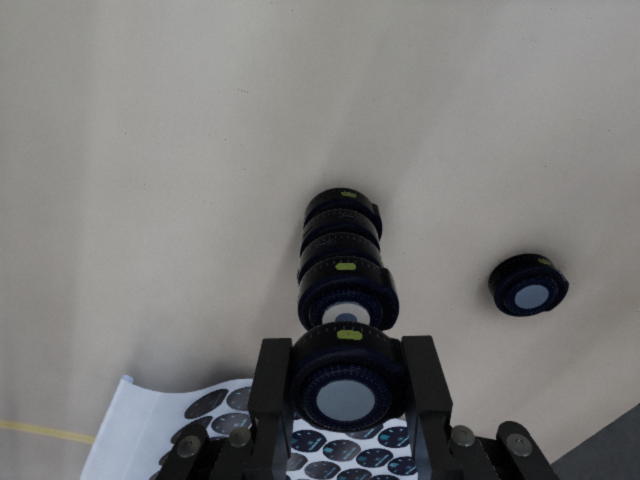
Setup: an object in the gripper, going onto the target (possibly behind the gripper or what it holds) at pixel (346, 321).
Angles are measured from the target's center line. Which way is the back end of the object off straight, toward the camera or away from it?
Toward the camera, by 8°.
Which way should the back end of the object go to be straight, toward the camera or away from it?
Away from the camera, by 8°.
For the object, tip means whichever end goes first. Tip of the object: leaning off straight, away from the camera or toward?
Away
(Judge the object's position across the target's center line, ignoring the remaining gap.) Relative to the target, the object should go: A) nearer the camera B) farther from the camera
B
